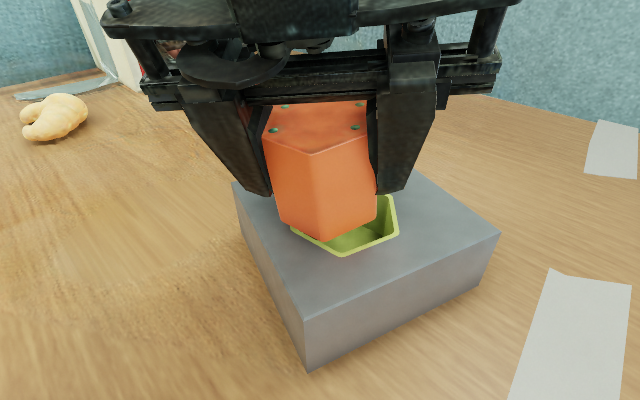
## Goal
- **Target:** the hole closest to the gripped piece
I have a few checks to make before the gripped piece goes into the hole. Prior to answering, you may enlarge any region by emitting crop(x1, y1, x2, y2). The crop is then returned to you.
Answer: crop(200, 40, 470, 310)
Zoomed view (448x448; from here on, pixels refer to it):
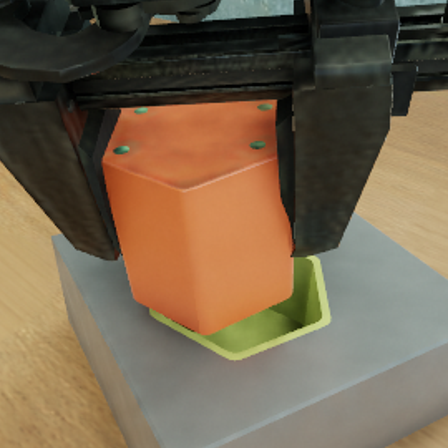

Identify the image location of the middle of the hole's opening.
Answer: (237, 286)

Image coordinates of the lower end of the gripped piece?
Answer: (211, 268)

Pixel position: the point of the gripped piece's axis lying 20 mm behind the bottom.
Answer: (204, 203)

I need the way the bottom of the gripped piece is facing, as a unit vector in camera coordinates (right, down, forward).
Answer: [0.10, 0.74, 0.66]

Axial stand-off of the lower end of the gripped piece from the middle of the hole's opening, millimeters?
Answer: 4.1 mm

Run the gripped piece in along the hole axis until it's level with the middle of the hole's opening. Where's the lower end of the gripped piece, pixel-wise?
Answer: (211, 281)

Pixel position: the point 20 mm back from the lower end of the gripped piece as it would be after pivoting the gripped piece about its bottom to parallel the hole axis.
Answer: (211, 199)

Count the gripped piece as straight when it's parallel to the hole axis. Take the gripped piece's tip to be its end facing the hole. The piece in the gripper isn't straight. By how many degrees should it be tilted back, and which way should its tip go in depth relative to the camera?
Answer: 4.3°, tip toward the camera

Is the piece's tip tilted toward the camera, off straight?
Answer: No.

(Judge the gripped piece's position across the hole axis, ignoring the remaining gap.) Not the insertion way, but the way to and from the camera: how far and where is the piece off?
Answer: 1.8 mm too far from the camera
